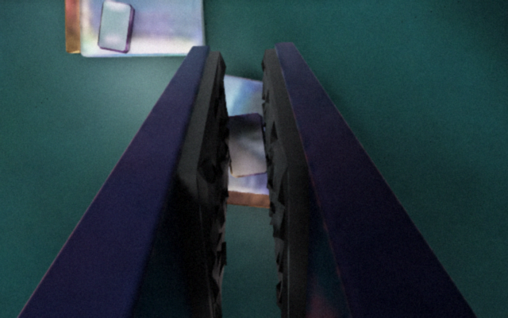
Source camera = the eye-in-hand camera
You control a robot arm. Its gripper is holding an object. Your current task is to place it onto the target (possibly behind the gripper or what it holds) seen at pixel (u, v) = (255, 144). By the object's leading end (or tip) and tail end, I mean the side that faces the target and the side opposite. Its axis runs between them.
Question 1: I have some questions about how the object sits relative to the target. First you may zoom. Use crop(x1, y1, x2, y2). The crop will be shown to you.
crop(130, 10, 350, 230)
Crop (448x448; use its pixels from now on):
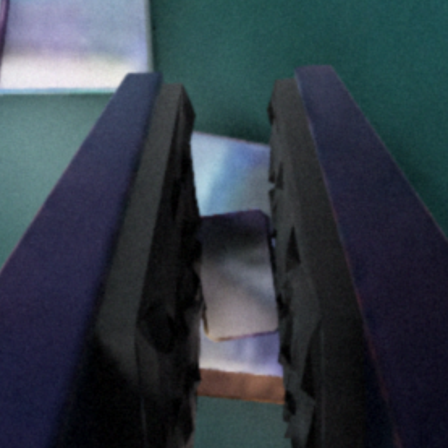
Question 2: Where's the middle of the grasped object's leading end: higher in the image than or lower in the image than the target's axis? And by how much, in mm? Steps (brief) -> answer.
Leading end at [236, 273], target at [254, 273]
Gap along the axis ≈ 32.1 mm
Pushed straight on, it lands at [239, 253]
Its miss has a component of 20.7 px toward the top of the picture
Scale that way ≈ 6.85 px/mm
Offset = 20.7 / 6.85 = 3.0 mm
Final answer: higher, 3.0 mm
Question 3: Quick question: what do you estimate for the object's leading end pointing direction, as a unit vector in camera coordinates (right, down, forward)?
[-0.01, -0.14, 0.99]
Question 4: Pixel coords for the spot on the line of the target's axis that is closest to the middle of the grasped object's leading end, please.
[256, 301]
